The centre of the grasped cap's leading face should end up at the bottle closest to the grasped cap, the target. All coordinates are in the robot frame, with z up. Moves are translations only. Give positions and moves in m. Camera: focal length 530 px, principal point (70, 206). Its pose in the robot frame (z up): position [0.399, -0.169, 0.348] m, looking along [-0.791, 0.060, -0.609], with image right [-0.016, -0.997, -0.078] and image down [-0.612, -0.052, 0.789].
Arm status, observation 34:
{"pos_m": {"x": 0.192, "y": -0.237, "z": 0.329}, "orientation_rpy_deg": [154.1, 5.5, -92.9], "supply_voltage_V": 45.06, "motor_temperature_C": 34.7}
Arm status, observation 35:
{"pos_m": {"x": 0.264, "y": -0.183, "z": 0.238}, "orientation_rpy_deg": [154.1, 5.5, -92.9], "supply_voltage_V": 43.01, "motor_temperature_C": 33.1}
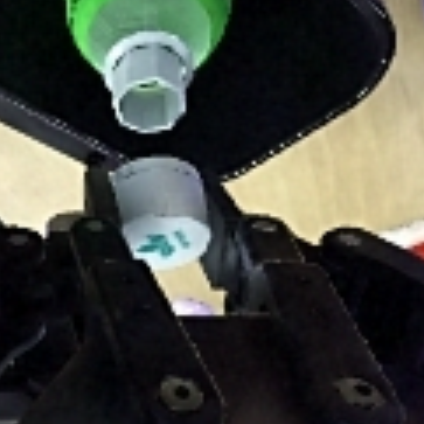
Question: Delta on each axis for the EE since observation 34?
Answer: {"x": 0.072, "y": 0.054, "z": -0.091}

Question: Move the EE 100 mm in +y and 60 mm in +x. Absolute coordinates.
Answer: {"x": 0.324, "y": -0.083, "z": 0.238}
